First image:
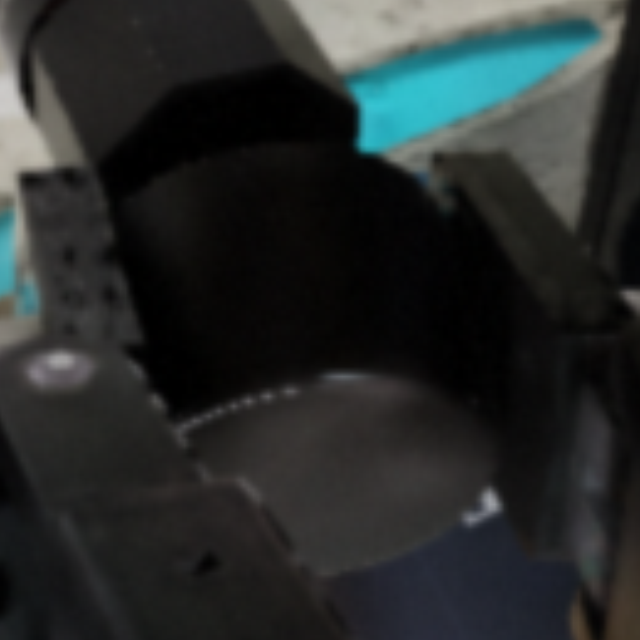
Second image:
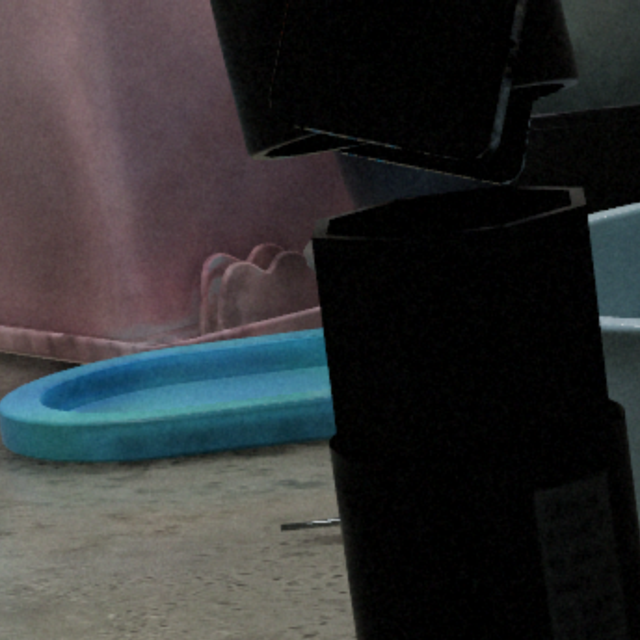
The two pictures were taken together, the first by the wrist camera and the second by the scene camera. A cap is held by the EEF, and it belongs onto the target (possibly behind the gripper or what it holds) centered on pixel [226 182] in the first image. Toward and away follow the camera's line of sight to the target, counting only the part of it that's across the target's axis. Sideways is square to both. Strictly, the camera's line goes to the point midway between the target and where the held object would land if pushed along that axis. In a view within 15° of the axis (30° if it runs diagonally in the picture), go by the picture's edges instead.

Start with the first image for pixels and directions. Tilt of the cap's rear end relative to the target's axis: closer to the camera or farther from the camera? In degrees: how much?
1° farther

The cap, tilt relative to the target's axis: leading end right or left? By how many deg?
13° right

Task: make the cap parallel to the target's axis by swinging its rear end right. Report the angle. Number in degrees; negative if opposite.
13

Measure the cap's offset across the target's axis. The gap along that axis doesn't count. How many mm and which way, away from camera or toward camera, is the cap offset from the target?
2 mm away from the camera.

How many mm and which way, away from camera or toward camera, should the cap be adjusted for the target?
2 mm toward the camera.
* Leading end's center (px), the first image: (258, 263)
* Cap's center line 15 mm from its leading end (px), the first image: (284, 391)
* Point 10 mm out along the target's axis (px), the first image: (263, 249)
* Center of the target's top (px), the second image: (447, 212)
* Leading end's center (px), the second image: (414, 121)
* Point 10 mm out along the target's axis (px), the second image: (435, 113)
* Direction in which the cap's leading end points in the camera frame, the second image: [0.22, 0.98, -0.02]
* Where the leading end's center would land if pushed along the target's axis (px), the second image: (425, 214)
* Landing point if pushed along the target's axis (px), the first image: (223, 200)

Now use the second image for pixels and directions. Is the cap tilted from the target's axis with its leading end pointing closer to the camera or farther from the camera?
Closer

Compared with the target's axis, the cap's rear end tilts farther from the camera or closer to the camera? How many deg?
12° farther
